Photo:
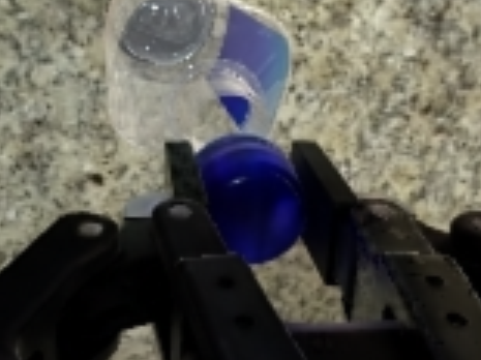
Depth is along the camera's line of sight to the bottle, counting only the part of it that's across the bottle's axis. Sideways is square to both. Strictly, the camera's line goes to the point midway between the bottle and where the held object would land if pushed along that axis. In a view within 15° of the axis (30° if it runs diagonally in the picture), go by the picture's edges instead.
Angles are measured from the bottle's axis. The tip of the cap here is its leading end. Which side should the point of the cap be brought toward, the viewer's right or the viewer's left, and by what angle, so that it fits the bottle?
The viewer's left, 4°

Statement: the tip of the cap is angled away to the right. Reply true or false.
true

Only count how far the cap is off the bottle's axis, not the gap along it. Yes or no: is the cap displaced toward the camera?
No
